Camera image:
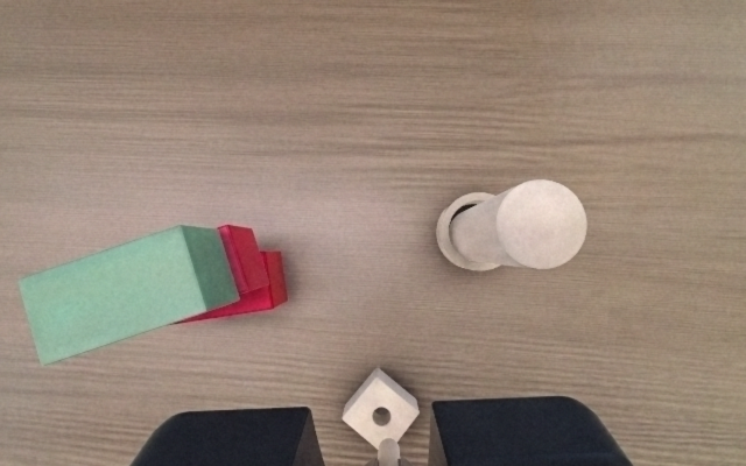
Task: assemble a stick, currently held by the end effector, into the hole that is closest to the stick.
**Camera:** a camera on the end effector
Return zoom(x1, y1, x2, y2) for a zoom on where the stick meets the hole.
zoom(330, 346, 450, 466)
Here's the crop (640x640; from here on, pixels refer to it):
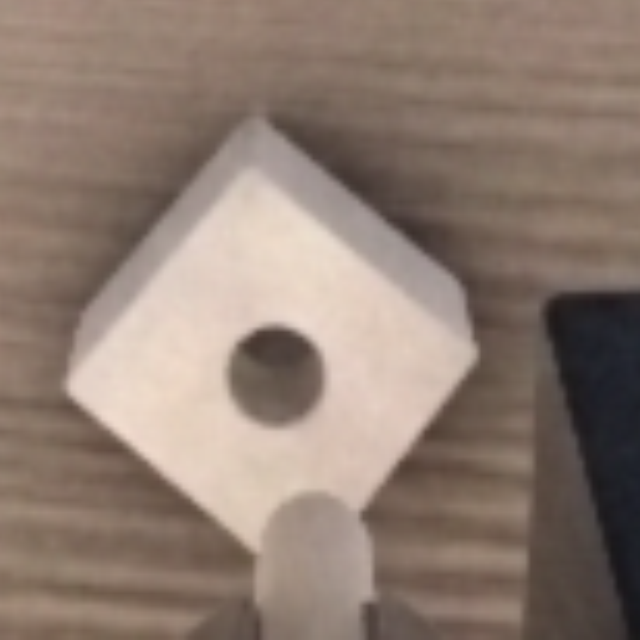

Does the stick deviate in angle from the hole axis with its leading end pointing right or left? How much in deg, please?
right, 1 deg

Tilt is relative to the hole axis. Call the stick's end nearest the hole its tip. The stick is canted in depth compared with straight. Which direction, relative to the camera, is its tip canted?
Away from the camera

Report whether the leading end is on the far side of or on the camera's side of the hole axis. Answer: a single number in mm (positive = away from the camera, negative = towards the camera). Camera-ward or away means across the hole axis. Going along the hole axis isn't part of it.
-0.9

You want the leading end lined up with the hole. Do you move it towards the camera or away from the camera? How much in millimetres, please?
away, 0.9 mm

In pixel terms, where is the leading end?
[314, 550]

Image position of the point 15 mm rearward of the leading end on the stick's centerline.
[315, 627]

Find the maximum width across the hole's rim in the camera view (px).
100 px

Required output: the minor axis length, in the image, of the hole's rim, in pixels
97 px

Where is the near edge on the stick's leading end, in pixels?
[314, 490]

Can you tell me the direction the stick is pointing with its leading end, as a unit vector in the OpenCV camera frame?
[0.04, 0.20, 0.98]

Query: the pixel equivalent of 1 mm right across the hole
10.3

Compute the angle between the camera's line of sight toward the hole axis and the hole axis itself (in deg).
24 deg

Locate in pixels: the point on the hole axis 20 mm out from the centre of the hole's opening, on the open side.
[274, 480]

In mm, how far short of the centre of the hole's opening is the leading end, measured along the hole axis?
32.9 mm

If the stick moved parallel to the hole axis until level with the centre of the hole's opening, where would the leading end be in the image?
[310, 369]

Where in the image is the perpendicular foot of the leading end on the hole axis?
[273, 561]
